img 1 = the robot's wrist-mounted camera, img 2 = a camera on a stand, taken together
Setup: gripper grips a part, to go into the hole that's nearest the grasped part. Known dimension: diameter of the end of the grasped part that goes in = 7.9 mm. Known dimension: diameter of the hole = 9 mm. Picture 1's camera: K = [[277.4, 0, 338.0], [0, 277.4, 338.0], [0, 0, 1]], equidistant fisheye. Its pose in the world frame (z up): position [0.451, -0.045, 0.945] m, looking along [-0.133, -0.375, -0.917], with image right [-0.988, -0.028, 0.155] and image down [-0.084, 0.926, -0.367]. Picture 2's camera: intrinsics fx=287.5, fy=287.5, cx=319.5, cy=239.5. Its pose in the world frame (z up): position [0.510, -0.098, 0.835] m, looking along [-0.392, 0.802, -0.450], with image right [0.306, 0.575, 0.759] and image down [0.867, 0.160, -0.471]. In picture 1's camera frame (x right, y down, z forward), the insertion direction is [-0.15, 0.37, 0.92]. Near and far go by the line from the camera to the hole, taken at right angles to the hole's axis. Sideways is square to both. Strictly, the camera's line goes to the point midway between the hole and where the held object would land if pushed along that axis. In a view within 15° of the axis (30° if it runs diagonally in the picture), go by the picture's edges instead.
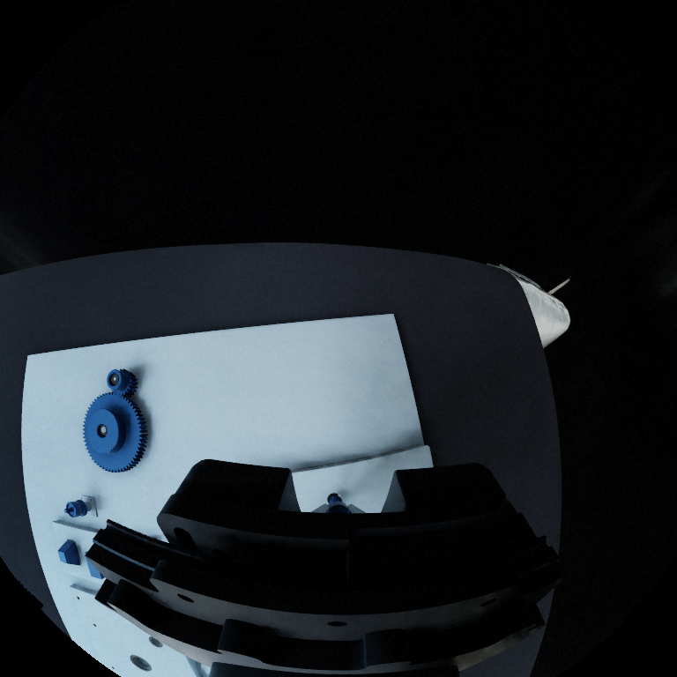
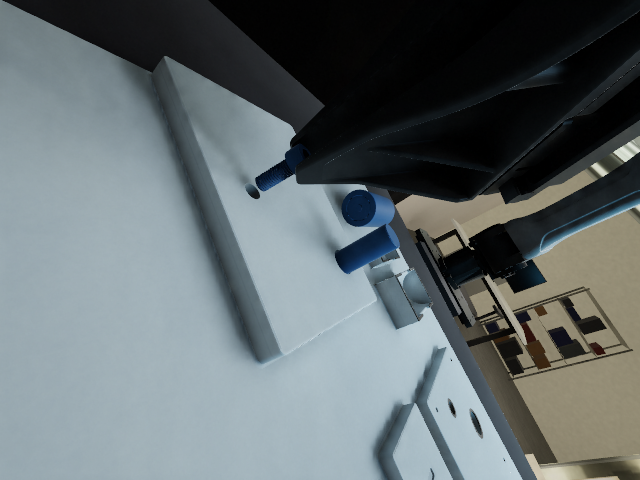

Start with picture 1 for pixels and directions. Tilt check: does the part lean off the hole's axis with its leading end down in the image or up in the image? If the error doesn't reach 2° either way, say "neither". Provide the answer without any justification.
Up
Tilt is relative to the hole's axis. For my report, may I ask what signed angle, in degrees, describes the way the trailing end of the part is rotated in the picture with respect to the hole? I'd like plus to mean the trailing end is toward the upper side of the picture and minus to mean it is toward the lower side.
-5°
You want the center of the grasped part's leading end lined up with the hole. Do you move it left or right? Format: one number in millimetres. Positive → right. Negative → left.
-0.2
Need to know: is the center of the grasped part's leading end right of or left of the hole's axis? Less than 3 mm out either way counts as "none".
none
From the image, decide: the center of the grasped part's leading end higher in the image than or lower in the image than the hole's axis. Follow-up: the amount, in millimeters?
Lower, 0.2 mm
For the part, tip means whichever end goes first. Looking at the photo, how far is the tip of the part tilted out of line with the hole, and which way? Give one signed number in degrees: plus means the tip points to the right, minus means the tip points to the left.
5°
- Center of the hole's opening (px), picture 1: (334, 499)
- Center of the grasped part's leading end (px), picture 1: (335, 501)
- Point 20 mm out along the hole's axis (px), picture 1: (339, 505)
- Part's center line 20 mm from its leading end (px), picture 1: (337, 510)
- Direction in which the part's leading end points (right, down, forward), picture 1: [-0.06, 0.29, 0.95]
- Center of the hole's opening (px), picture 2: (252, 191)
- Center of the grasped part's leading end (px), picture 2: (260, 184)
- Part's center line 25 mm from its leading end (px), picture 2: (302, 158)
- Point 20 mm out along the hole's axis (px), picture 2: (281, 167)
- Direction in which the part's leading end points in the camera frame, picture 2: [-0.83, 0.38, 0.41]
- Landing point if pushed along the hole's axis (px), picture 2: (252, 190)
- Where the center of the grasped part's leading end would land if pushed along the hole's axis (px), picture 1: (334, 499)
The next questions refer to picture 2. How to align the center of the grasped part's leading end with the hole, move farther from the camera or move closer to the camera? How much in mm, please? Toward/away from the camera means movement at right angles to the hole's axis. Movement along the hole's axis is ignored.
Closer, 0.3 mm
